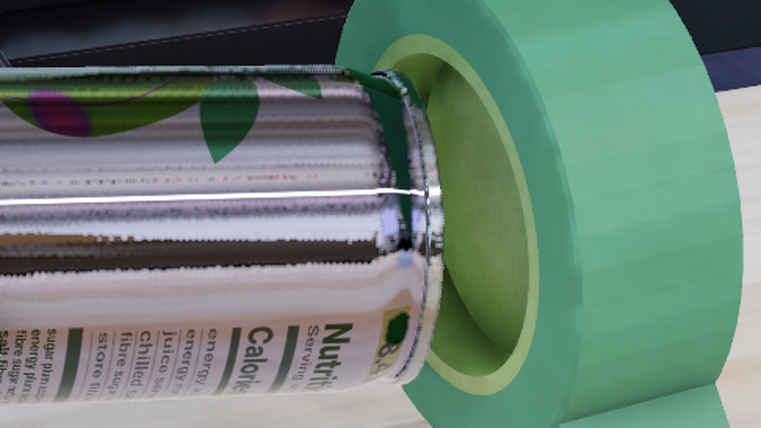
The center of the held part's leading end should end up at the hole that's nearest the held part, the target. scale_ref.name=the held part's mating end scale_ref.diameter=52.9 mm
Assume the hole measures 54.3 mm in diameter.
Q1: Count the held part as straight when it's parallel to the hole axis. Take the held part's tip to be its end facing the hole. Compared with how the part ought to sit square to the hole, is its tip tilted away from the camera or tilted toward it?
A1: Toward it
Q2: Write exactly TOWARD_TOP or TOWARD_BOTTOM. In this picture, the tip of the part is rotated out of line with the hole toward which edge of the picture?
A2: TOWARD_BOTTOM
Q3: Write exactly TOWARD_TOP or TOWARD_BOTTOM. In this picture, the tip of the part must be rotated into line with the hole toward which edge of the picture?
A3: TOWARD_TOP
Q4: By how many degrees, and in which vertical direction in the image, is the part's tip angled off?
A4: 11° down
